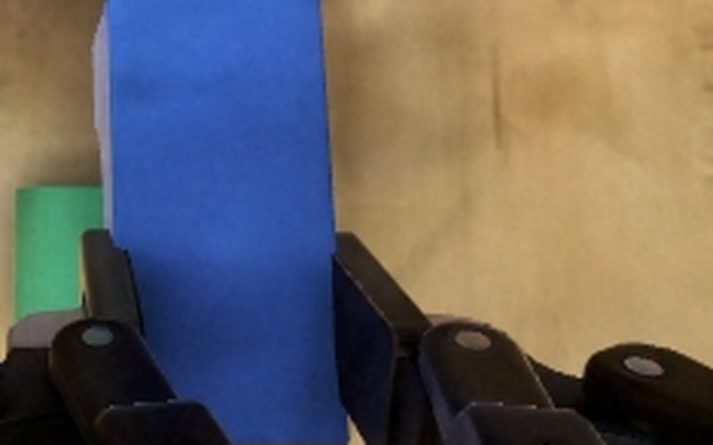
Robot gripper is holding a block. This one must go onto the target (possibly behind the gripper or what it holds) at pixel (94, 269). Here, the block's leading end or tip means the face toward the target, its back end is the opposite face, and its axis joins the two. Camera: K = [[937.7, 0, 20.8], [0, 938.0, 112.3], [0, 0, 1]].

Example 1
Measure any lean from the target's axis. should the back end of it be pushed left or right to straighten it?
left
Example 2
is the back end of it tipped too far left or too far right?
right
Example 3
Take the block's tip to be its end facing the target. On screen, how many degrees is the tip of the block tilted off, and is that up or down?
2°, down
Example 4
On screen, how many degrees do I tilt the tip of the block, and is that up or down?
2°, up
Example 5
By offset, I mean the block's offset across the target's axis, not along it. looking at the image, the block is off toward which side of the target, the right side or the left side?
the right side
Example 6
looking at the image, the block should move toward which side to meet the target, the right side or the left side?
the left side
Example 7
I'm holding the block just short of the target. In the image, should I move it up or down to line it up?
down
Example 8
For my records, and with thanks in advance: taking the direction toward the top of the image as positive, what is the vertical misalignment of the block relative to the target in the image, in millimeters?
+10.3 mm
